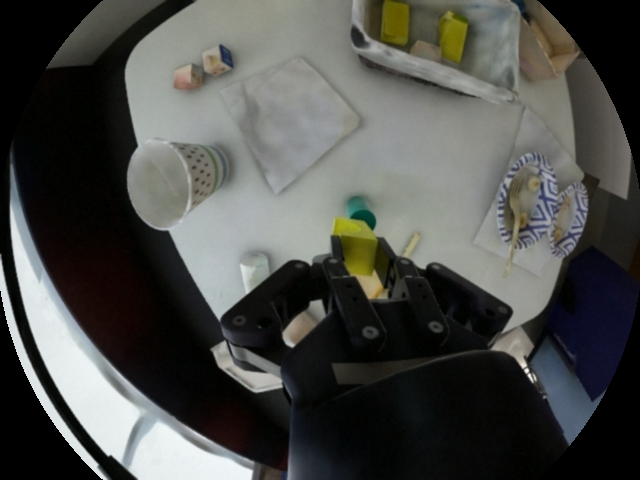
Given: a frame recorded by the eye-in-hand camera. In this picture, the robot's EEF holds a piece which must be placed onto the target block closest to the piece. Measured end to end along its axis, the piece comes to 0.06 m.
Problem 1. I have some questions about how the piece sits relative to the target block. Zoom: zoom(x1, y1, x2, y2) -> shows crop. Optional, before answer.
zoom(300, 190, 400, 290)
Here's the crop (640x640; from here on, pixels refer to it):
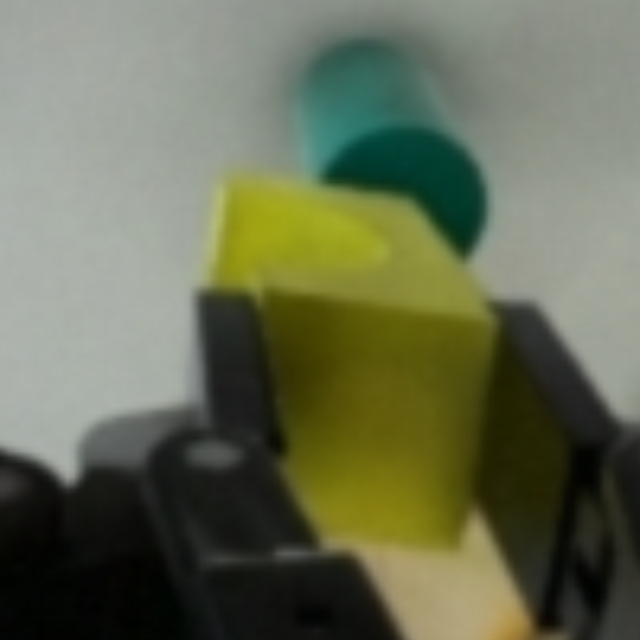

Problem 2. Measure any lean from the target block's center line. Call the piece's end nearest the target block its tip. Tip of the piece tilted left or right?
Left

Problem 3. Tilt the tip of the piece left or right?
Right

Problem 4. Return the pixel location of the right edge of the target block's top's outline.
x=487, y=191

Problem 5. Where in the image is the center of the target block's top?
x=401, y=212

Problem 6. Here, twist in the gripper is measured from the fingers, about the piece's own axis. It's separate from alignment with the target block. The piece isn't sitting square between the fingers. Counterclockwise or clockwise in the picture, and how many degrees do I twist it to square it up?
Counterclockwise, 6.1°

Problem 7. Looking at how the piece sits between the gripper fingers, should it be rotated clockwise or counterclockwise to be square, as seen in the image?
Counterclockwise

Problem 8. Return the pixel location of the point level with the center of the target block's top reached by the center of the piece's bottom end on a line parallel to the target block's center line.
x=297, y=248

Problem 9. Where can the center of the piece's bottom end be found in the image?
x=301, y=275

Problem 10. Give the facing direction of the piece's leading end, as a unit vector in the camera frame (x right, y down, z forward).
[-0.01, -0.32, 0.95]

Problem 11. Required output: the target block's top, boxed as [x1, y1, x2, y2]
[312, 126, 488, 294]

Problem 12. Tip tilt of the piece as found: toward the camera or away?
As found, the tip is tilted 5.0° away from the camera.

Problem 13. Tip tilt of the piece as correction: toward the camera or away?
As correction, the tip should be tilted 5.0° toward the camera.

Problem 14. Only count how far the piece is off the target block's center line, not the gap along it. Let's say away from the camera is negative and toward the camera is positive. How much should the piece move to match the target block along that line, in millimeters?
+2 mm

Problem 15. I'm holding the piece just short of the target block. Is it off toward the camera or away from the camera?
It's off away from the camera.

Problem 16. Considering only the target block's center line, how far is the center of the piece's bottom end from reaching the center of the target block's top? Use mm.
Hard to tell at this size: probably 0 to 21 mm. A closer look would help.
